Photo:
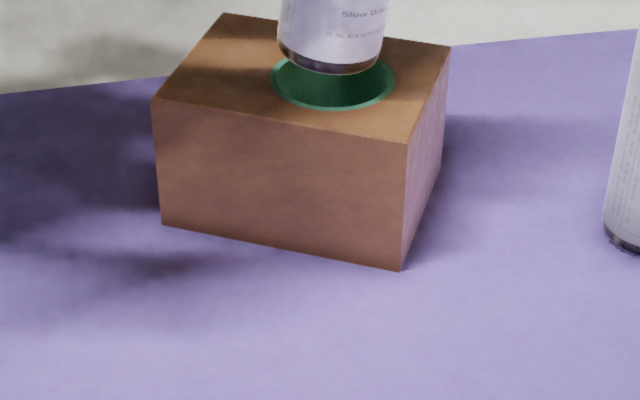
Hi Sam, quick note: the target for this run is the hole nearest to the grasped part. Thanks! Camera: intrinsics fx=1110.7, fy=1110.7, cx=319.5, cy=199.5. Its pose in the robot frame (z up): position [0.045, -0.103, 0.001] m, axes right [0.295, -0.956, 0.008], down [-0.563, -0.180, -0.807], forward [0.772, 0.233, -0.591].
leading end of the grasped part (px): (326, 52)
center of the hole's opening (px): (332, 77)
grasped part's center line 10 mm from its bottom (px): (333, 12)
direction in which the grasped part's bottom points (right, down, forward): [-0.15, 0.80, 0.58]
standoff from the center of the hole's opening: 8.4 mm
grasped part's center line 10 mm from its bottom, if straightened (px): (327, 12)
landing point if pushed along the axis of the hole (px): (326, 84)
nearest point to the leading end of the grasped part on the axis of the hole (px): (332, 46)
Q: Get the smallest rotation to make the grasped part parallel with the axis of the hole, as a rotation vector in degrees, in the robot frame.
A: [-8, -3, 0]
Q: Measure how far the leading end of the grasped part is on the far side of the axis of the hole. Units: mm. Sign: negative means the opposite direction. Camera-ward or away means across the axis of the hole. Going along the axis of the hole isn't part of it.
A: -3.0
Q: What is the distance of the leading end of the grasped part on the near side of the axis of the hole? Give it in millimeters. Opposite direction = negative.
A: 3.0
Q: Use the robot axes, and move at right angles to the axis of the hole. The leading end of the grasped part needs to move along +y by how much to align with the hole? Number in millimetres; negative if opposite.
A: -0.5
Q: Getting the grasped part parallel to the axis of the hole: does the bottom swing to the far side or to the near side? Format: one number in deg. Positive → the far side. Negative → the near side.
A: 1
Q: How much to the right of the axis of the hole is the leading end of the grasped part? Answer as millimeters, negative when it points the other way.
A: -1.4
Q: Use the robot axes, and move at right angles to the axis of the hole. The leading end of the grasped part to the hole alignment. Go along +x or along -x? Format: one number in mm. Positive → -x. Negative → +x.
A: -3.3
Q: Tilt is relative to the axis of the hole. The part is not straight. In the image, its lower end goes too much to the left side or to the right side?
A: left
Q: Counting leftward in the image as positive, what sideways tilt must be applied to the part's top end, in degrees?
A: 8°
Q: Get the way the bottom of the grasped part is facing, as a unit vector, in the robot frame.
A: [-0.05, 0.13, -0.99]
